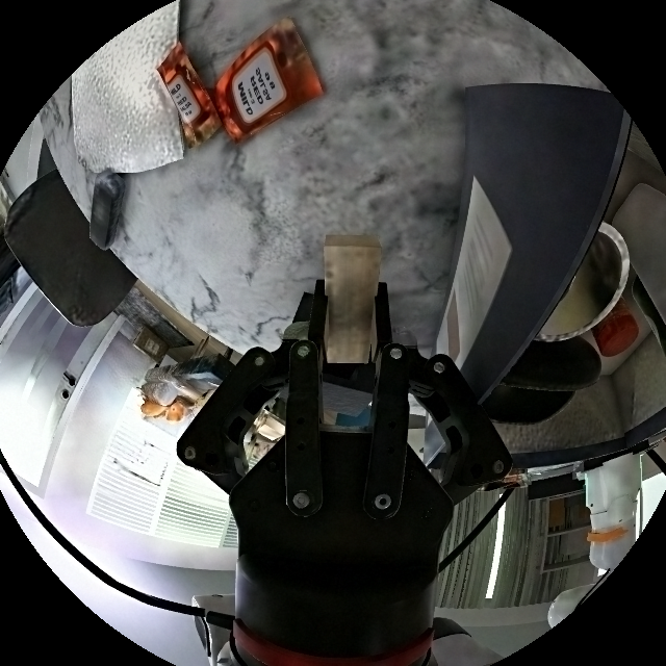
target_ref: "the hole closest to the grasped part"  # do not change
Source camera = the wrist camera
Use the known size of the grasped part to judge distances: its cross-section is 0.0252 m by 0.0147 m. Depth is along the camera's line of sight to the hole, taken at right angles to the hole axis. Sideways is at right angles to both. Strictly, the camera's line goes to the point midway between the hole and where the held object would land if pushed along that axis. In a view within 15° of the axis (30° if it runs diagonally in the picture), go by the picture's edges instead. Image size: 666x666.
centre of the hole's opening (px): (339, 366)
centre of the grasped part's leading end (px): (347, 354)
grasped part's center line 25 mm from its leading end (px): (349, 324)
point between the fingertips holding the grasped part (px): (350, 292)
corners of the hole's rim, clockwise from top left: (323, 351), (359, 361), (356, 381), (318, 371)
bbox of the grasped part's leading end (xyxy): [327, 346, 368, 363]
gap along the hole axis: 28 mm
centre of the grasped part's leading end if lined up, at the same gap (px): (348, 346)
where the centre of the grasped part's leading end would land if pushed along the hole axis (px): (338, 373)
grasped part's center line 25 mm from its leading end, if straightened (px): (357, 332)
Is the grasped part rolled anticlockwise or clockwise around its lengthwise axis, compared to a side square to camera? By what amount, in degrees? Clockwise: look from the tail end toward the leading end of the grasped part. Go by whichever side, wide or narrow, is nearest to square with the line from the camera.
3 deg anticlockwise
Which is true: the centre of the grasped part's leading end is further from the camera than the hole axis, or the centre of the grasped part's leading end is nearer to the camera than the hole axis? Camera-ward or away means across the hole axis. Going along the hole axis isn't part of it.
nearer
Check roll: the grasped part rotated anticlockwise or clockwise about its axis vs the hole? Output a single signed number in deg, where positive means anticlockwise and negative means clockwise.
9
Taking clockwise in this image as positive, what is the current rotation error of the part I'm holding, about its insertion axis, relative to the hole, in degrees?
-9°
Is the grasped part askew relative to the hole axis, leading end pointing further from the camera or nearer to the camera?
nearer
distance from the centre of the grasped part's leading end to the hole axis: 6 mm
